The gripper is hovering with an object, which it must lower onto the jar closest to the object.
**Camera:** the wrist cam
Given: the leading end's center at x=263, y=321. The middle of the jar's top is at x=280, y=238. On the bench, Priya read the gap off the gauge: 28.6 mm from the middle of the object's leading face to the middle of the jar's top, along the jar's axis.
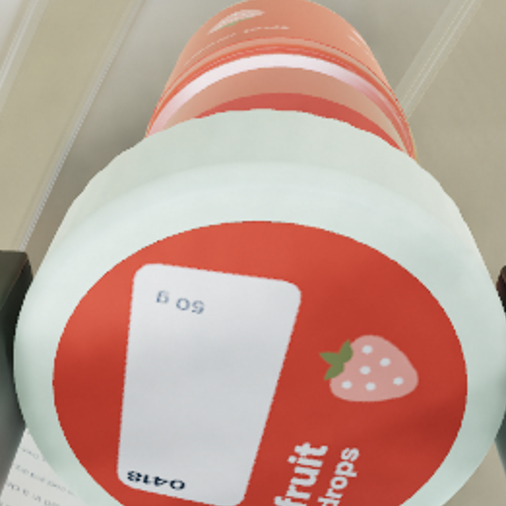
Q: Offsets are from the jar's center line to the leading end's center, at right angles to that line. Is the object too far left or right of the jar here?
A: left

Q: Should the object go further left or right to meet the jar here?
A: right

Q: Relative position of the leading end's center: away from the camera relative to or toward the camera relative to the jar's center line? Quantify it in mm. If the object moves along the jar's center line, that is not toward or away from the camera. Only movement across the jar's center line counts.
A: 3 mm toward

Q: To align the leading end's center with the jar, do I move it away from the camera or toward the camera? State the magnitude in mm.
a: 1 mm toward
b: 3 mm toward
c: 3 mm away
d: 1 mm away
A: c

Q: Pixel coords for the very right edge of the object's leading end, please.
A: x=481, y=314

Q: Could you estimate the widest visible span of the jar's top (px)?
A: 298

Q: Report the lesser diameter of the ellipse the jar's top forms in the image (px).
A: 266

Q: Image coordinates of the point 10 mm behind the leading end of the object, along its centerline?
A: x=262, y=368

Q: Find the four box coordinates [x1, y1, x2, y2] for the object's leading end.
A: [46, 108, 482, 480]

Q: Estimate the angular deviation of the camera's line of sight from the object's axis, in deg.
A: 33

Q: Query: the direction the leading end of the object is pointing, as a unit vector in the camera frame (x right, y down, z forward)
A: [0.02, -0.42, 0.91]

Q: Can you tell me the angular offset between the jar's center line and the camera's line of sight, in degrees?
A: 26

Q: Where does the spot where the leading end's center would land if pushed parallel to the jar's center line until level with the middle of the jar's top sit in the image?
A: x=263, y=223

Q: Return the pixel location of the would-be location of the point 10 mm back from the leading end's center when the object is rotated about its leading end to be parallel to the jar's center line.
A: x=263, y=367

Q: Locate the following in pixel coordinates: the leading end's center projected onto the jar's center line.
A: x=285, y=338
